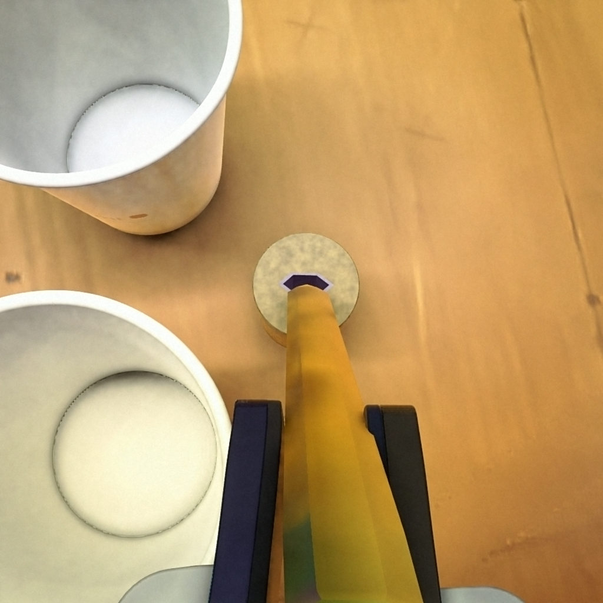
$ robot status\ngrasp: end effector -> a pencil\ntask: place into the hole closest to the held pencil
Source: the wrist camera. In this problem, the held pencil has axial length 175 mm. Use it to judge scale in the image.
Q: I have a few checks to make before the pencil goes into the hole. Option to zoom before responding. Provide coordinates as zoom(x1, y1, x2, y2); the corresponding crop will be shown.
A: zoom(250, 190, 380, 320)
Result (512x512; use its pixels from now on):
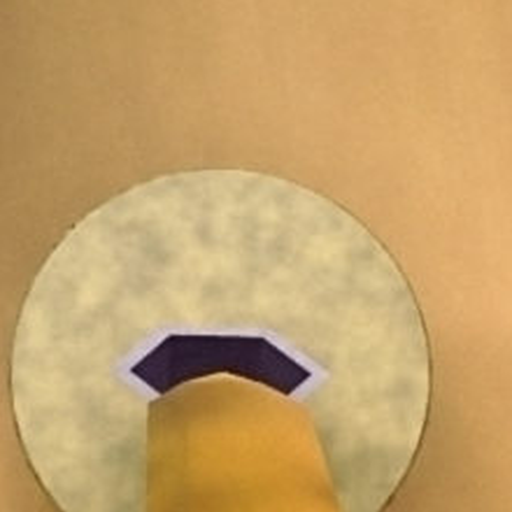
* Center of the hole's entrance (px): [220, 373]
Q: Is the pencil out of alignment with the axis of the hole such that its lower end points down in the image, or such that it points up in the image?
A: Up
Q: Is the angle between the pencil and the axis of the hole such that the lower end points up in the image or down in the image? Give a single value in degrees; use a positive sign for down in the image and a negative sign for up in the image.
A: -18.6
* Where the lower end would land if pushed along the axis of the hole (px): [223, 375]
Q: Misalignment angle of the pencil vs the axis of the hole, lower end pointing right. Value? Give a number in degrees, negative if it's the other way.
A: 0.3
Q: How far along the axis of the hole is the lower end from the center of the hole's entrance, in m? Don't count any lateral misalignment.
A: Unclear from nearly end-on: about 0.0000 to 0.0070 m. A look from the side would help.
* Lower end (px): [223, 374]
